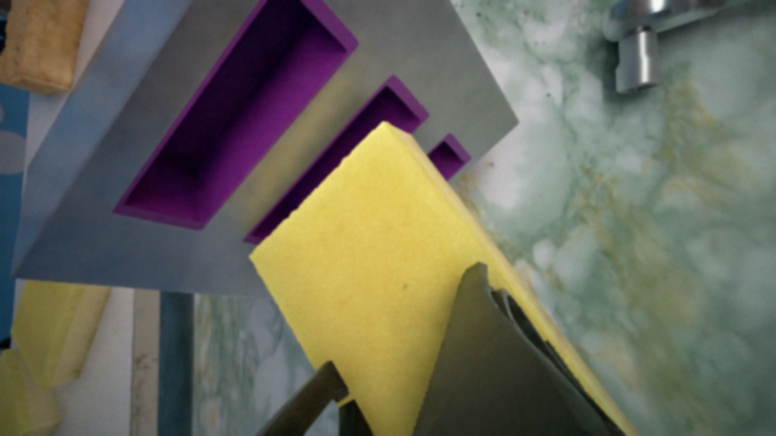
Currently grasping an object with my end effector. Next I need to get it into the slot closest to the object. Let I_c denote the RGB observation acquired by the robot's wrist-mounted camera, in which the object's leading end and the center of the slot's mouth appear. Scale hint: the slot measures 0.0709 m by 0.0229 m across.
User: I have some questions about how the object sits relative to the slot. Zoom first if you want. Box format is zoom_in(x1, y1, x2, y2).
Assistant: zoom_in(150, 16, 570, 436)
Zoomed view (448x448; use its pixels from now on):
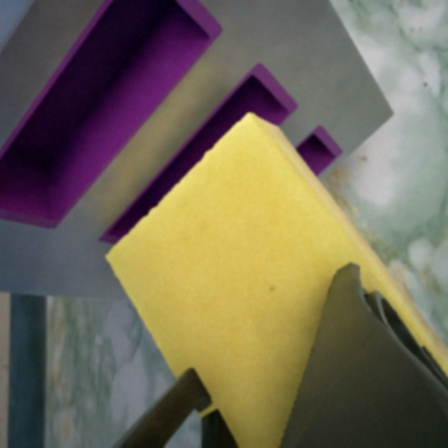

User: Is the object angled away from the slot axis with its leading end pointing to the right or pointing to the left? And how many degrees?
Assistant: 5° left

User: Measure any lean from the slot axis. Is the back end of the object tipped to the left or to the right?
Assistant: right

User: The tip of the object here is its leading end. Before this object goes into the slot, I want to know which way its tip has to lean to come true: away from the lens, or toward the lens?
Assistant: Away from the lens

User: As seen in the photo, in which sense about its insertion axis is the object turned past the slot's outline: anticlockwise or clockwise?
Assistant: anticlockwise
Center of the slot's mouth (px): [197, 172]
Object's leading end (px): [187, 191]
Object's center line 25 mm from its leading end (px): [229, 254]
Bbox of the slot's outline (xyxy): [105, 73, 290, 246]
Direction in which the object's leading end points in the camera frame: [-0.56, -0.80, 0.22]
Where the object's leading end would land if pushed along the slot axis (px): [181, 179]
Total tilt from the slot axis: 20°
